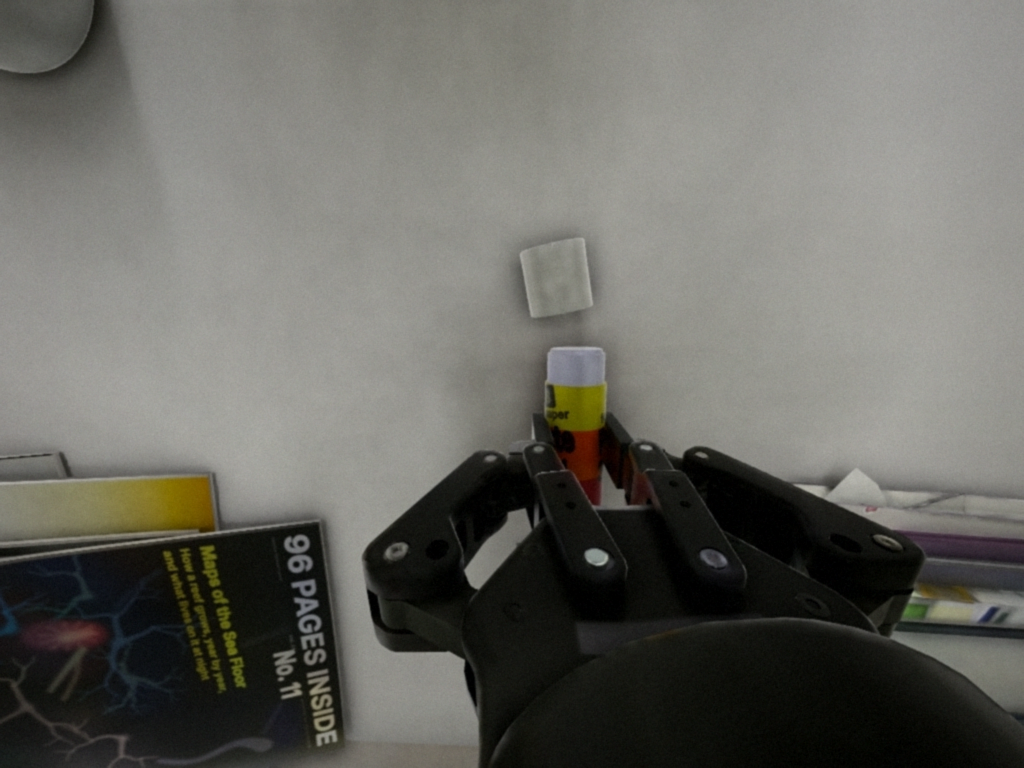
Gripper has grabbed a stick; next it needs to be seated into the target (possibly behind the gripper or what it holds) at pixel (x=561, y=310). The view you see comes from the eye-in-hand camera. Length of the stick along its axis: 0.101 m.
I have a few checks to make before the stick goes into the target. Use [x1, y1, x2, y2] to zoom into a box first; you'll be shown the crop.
[440, 260, 690, 510]
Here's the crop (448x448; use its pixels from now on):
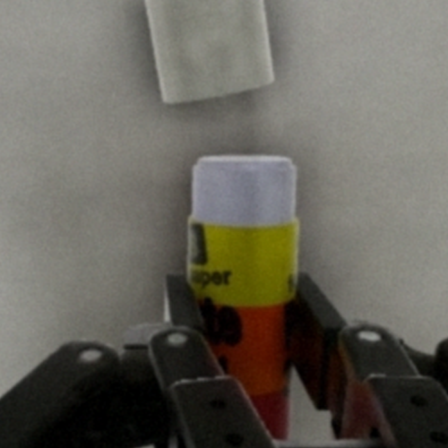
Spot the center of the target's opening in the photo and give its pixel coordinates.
[217, 90]
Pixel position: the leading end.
[244, 158]
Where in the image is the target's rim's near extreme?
[217, 96]
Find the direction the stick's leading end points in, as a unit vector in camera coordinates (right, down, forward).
[-0.01, -0.98, -0.18]
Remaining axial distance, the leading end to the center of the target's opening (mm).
18 mm
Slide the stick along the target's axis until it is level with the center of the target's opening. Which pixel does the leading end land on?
[233, 89]
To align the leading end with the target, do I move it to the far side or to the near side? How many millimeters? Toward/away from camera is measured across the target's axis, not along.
Hard to tell from this view: somewhere between 1 mm to the far side and 22 mm to the far side. I'd look again from closer, or from another side.
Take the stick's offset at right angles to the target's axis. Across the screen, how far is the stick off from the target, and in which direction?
4 mm to the right
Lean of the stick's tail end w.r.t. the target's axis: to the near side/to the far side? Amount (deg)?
near side, 7°
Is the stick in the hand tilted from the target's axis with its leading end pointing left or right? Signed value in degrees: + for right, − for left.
+10
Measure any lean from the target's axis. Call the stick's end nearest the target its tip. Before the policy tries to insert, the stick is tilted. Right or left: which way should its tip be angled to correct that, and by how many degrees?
Left, 10 degrees
